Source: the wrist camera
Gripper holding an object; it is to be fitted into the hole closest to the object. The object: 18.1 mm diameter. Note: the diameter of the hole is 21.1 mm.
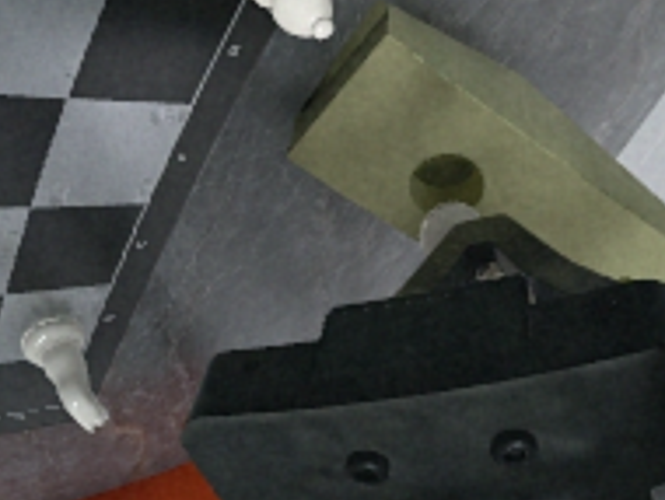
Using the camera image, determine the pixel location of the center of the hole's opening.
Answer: (447, 186)
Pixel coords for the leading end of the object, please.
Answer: (446, 230)
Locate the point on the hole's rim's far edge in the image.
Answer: (450, 218)
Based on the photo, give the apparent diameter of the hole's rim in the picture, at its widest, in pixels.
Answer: 76 px
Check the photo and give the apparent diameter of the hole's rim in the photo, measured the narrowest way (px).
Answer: 64 px
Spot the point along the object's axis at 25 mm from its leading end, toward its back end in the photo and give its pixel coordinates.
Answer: (494, 264)
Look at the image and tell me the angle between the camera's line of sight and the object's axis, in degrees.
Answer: 37 deg
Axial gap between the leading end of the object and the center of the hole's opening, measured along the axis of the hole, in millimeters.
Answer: 6.4 mm
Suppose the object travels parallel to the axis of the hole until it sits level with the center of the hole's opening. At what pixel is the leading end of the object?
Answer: (445, 217)
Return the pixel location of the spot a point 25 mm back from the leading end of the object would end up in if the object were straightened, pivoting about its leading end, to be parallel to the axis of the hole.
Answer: (453, 285)
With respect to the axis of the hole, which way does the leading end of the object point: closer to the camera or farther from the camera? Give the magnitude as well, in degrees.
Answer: farther, 8 deg
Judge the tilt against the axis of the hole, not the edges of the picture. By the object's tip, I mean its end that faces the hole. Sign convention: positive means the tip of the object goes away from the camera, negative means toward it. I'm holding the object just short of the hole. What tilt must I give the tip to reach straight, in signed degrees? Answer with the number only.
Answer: -8
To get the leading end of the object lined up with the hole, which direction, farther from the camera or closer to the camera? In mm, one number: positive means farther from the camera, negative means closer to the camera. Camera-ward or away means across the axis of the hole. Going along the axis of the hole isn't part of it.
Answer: -10.2
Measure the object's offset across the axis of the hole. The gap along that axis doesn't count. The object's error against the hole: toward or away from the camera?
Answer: Away
